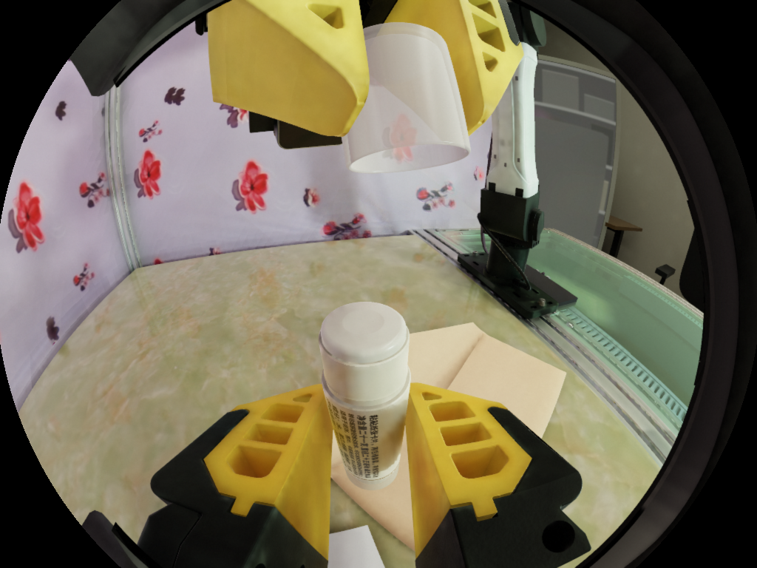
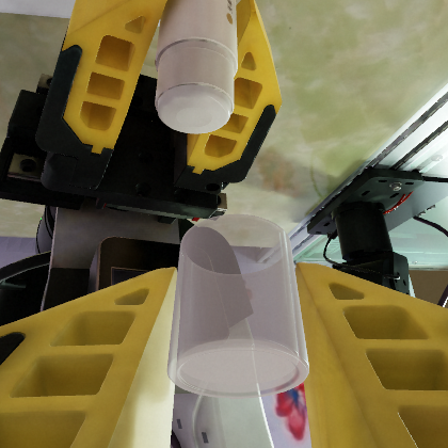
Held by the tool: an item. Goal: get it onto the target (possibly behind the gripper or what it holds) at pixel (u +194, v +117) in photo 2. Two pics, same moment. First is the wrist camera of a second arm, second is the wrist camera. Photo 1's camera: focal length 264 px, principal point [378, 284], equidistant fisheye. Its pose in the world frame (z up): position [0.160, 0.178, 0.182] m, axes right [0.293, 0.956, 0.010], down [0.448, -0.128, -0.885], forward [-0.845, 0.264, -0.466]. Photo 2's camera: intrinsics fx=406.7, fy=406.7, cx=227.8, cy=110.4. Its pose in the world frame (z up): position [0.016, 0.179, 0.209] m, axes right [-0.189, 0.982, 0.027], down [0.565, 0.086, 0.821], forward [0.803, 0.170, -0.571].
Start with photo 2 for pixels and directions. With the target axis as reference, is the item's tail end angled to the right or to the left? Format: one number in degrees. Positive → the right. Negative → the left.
-2
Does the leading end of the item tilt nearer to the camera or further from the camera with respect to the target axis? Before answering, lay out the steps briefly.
If it were straight, the item would be seen about 74° from end-on
It's seen about 57° from end-on
Its tail end leans 74 - 57 = 17° nearer to the camera, so its leading end points further from the camera
Answer: further
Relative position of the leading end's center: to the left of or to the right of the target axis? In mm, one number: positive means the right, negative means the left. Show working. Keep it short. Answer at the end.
Leading end at [235, 247], target at [194, 117]
Gap along the axis ≈ 35.8 mm
Pushed straight on, it lands at [230, 118]
Its miss has a component of 36.1 px to the right
Scale that way ≈ 3.57 px/mm
Offset = 36.1 / 3.57 = 10.1 mm
Answer: 10.1
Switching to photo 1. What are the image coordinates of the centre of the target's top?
[363, 320]
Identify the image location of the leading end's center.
[408, 161]
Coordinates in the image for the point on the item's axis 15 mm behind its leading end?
[397, 96]
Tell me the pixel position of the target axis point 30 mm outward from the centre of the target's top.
[361, 190]
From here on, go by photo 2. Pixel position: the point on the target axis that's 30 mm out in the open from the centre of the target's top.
[192, 222]
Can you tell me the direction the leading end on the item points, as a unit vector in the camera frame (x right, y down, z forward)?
[0.00, -0.63, 0.78]
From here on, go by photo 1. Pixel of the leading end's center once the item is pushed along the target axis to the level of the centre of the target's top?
[401, 311]
